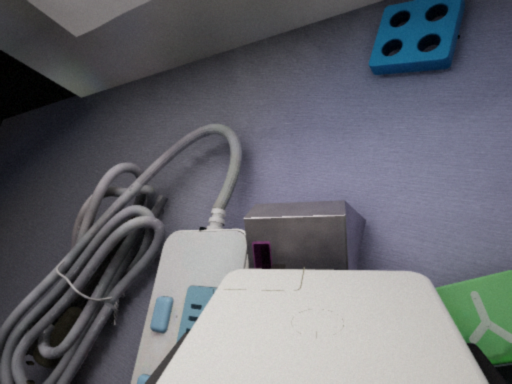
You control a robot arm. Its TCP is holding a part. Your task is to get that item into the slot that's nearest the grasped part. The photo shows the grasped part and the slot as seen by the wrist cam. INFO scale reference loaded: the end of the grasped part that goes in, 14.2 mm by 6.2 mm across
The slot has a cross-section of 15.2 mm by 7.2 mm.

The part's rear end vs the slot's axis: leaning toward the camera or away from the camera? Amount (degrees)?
toward, 1°
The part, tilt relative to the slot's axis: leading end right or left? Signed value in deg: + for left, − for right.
0
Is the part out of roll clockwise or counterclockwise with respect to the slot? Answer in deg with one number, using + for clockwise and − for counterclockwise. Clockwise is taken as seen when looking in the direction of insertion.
1
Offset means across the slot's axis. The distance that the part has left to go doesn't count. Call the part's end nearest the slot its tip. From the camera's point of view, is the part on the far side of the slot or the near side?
The far side
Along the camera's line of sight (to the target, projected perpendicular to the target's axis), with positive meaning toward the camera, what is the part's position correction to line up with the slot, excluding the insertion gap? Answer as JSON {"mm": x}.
{"mm": 2.8}
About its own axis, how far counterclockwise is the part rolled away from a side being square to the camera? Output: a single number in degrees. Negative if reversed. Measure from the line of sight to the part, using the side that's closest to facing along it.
19
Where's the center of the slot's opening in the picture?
(262,259)
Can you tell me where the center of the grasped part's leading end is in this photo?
(279,279)
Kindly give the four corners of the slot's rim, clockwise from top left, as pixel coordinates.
(253,244), (269,243), (272,275), (256,275)
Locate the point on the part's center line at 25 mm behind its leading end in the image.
(270,308)
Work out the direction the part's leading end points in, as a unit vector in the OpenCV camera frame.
[0.20, -0.21, 0.96]
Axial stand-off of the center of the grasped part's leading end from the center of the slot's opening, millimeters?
4.8 mm
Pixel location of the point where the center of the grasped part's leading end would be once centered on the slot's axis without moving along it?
(260,264)
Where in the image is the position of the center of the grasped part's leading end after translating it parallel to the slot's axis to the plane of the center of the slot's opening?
(281,274)
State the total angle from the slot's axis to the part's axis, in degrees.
1°
